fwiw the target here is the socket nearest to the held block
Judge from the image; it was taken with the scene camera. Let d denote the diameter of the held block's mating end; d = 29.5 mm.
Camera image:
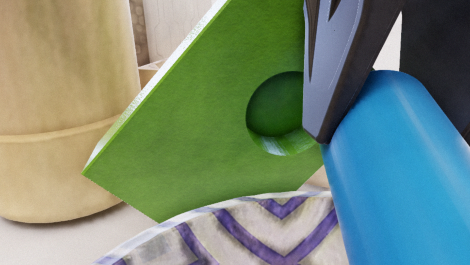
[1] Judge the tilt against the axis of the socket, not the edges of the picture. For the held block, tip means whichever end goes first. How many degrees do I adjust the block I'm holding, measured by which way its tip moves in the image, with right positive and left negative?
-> -9.4°

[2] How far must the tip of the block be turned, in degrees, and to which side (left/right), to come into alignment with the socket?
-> 9.4 degrees, left

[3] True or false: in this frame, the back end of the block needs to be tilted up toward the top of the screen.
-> True

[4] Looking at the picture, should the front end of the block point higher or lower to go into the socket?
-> lower

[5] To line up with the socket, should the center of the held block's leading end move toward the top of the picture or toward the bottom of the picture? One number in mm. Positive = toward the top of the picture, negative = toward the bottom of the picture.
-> -8.6

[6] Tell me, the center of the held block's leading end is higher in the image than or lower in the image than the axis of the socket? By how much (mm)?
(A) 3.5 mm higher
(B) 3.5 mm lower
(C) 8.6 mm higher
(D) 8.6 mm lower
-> C

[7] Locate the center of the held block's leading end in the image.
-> (369, 116)

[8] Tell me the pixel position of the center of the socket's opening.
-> (289, 115)

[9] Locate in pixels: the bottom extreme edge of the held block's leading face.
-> (356, 156)

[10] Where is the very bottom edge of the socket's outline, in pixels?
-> (286, 155)

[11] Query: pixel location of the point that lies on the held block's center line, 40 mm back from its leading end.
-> (431, 251)

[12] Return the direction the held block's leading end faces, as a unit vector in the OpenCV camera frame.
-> [0.05, -0.64, 0.76]

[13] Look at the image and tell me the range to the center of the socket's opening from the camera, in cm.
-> 12.3 cm

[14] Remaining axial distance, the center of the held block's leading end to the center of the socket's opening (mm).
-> 28.2 mm

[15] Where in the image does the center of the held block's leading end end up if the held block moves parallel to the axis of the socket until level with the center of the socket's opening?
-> (327, 90)

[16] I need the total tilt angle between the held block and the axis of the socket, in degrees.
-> 20.7°
